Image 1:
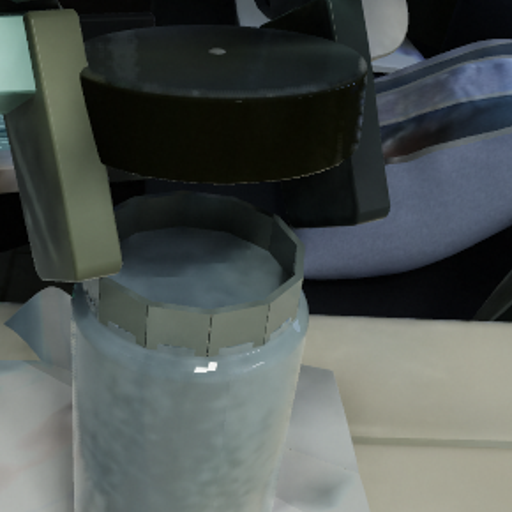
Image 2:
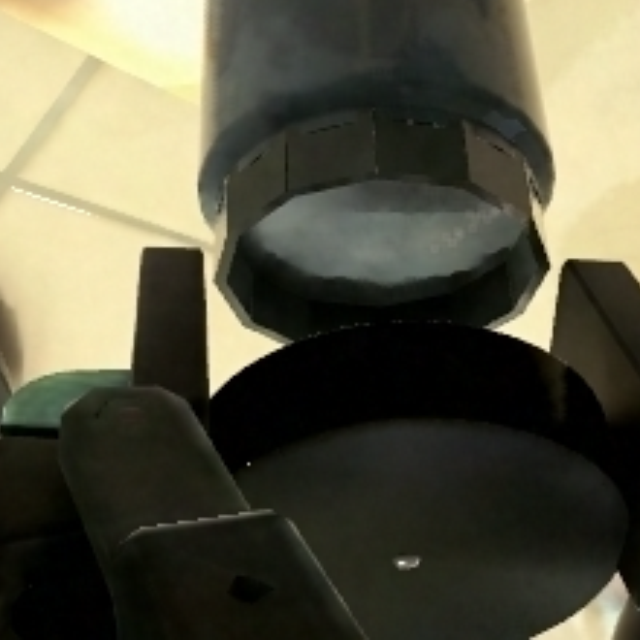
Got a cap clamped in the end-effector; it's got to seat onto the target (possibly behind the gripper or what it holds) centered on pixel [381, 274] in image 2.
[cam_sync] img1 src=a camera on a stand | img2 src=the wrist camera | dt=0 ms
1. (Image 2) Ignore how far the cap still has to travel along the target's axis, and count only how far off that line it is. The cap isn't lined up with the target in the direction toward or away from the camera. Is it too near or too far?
Too far
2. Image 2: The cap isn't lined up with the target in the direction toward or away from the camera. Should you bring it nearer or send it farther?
Nearer
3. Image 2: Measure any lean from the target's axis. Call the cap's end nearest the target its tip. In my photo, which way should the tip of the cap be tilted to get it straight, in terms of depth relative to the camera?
Toward the camera
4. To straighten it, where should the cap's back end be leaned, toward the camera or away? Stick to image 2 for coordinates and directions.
It should be leaned away from the camera.
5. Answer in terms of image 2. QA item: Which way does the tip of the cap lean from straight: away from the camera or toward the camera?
The tip leans 8° away from the camera.
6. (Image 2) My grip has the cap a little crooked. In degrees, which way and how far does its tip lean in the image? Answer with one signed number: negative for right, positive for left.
2°
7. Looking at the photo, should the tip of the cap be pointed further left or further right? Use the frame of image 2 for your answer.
It should be pointed further right.
